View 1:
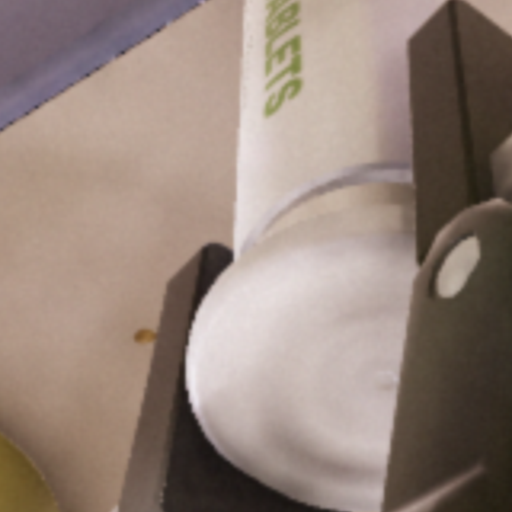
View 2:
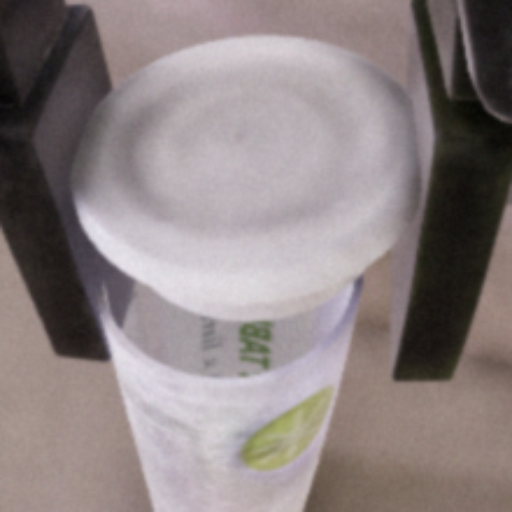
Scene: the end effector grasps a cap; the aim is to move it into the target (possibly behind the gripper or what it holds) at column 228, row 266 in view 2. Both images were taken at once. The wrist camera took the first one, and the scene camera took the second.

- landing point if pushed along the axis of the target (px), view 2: [254, 250]
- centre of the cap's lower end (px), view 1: [384, 297]
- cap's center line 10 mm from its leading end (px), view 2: [247, 142]
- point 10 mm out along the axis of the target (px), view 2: [226, 206]
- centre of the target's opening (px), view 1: [381, 282]

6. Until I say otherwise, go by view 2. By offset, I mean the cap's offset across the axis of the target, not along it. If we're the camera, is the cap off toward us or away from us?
away from us

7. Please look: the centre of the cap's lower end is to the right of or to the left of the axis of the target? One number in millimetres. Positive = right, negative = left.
2.8
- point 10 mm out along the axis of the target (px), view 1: [388, 351]
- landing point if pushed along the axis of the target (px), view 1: [379, 254]
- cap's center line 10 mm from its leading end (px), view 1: [385, 373]
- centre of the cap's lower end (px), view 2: [254, 213]

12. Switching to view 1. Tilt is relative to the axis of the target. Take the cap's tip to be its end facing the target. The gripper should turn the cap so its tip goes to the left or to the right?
So the tip goes to the left.
